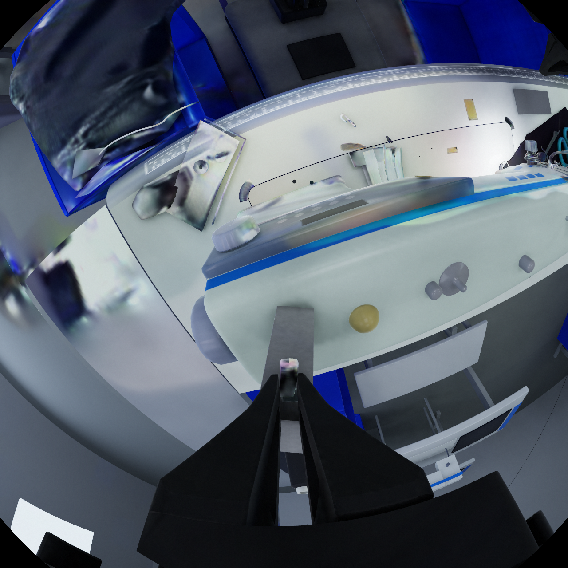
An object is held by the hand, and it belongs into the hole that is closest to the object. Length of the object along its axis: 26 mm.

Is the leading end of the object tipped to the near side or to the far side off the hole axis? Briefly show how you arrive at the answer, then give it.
Leading end at (286, 393)
20 mm back along its center line: (288, 370)
If it were straight, that would be at (289, 367)
The difference has a component of 3.6 px to the near side
At about 1.79 px/mm, that's 3.6 / 1.79 = 2.0 mm
Its tail end leans asin(2.0 / 20) = 6° that way, so its leading end points to the far side
Final answer: far side

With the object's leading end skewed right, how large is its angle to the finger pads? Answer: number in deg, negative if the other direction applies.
-4

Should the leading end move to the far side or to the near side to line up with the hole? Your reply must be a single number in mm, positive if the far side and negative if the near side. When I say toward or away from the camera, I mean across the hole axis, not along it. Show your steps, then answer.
Leading end at (286, 393), hole at (293, 395)
Gap along the axis ≈ 0.9 mm
Pushed straight in, it lands at (286, 394)
Its miss has a component of 0.1 px to the far side
Scale that way ≈ 1.67 px/mm
Offset = 0.1 / 1.67 = 0.1 mm
Final answer: -0.1

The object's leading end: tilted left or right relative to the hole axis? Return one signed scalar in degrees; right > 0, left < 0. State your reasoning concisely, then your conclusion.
Leading end at (286, 393)
20 mm back along its center line: (288, 370)
If it were straight, that would be at (289, 367)
The difference has a component of 0.1 px left
At about 2.38 px/mm, that's 0.1 / 2.38 = 0.0 mm
Its tail end leans asin(0.0 / 20) = 0° that way
Final answer: 0

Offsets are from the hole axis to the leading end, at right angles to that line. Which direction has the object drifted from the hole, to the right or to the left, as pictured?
It has drifted to the left.

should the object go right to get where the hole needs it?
yes

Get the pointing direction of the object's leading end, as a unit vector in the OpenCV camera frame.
[-0.03, 0.80, 0.60]

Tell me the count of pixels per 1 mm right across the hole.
2.1

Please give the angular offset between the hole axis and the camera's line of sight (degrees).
34 deg

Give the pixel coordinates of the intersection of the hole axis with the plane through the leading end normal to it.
(293, 394)

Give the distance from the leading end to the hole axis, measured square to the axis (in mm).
3.3 mm
